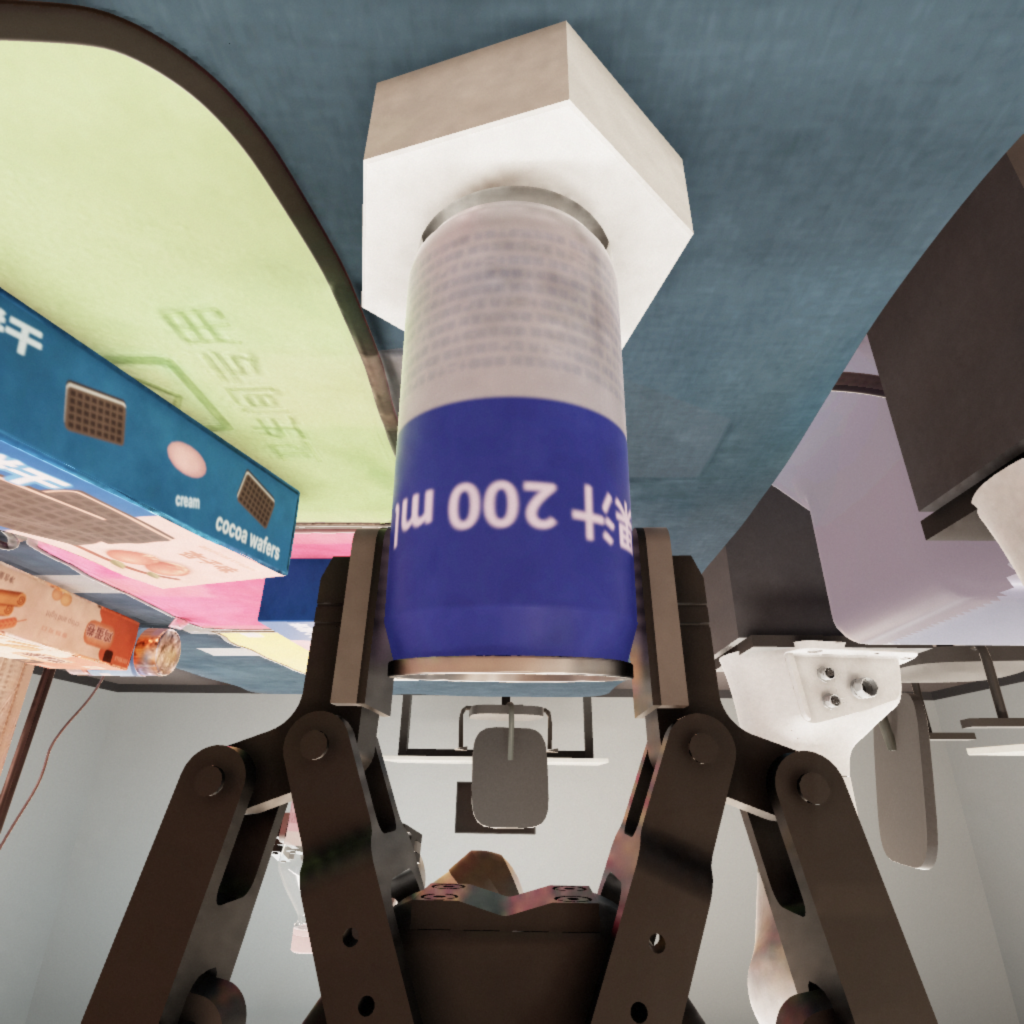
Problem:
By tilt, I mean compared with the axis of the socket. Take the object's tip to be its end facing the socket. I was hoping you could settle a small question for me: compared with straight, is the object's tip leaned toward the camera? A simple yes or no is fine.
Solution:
Yes
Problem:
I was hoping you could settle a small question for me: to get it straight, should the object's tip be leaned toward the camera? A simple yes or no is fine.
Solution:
No
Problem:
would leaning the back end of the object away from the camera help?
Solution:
no
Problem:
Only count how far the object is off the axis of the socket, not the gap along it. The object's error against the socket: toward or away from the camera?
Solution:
Toward
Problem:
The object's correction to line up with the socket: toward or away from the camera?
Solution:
Away
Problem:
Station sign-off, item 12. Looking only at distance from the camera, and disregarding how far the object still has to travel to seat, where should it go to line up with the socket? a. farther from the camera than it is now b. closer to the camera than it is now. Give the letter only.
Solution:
a
